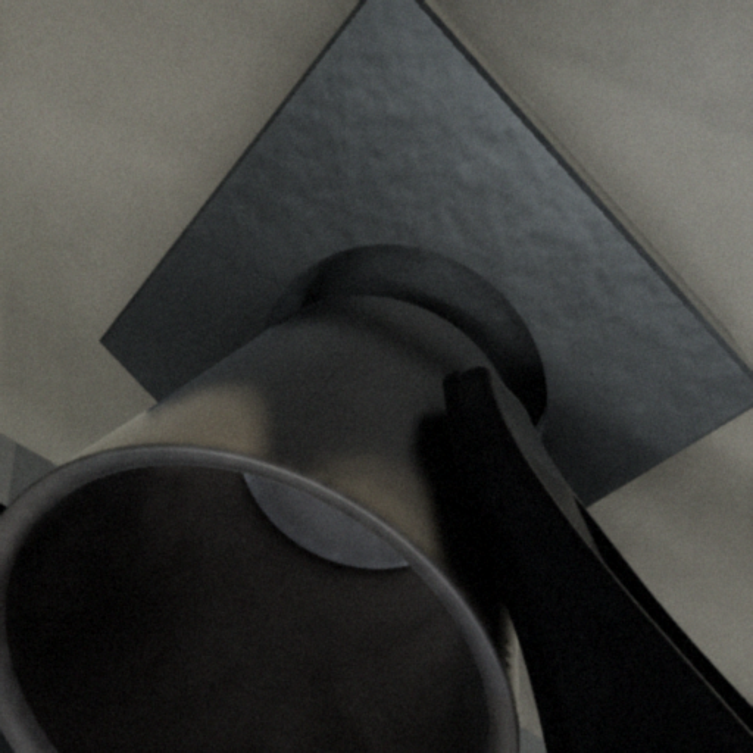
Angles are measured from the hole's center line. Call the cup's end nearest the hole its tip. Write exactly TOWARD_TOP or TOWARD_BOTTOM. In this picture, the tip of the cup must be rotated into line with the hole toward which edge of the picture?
TOWARD_TOP
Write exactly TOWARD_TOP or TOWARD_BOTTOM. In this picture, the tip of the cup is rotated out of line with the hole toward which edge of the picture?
TOWARD_BOTTOM
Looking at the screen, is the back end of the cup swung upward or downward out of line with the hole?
upward
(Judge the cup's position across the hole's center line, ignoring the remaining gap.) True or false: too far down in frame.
True
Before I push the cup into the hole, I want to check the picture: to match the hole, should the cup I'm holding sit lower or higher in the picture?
higher
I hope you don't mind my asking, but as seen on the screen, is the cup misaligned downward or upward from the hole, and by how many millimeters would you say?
Downward, 10.3 mm
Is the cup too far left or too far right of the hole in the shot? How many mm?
Left, 4.5 mm
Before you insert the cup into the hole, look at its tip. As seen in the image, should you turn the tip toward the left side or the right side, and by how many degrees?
The right side, 5 degrees
